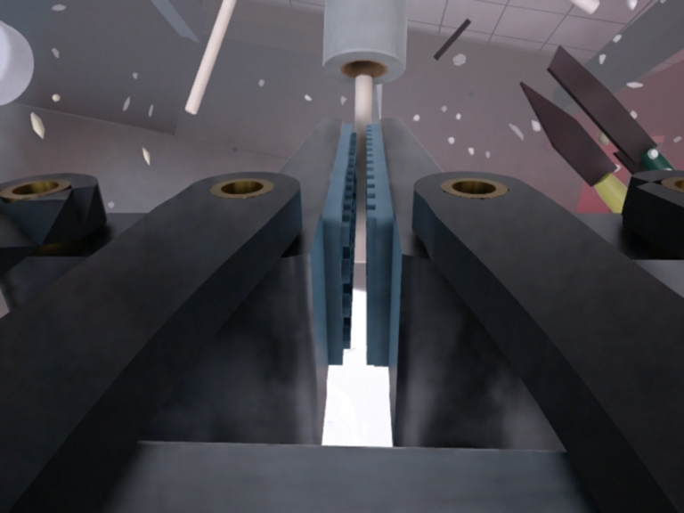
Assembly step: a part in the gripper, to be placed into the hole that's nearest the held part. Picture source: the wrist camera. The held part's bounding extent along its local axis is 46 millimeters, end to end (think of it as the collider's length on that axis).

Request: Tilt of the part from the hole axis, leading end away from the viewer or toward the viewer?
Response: Toward
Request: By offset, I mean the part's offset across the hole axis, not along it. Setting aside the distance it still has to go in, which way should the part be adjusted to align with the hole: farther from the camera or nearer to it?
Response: Nearer
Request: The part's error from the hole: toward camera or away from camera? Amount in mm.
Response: Away from camera, 3.5 mm.
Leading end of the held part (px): [363, 76]
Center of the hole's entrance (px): [363, 69]
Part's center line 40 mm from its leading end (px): [361, 238]
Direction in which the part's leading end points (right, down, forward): [0.02, -1.00, -0.01]
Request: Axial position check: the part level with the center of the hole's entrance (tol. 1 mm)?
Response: Yes
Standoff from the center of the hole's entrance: 0.0002 m
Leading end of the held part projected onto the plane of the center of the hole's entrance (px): [364, 75]
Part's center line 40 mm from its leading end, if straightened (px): [358, 238]
